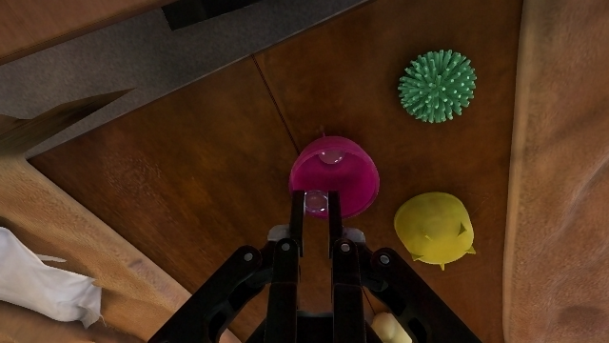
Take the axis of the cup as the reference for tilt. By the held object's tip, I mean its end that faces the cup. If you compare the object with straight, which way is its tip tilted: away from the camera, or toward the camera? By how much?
Toward the camera, 5 degrees

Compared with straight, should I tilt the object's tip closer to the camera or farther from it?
Farther from the camera.

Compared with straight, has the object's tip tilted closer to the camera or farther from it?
Closer to the camera.

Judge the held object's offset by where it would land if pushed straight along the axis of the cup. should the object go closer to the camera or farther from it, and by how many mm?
closer to the camera, 6.7 mm

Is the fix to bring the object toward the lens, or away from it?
Toward the lens, 6.7 mm.

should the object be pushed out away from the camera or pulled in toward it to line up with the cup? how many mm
pulled in toward the camera, 6.7 mm

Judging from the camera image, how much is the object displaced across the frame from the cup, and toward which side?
12.1 mm toward the left
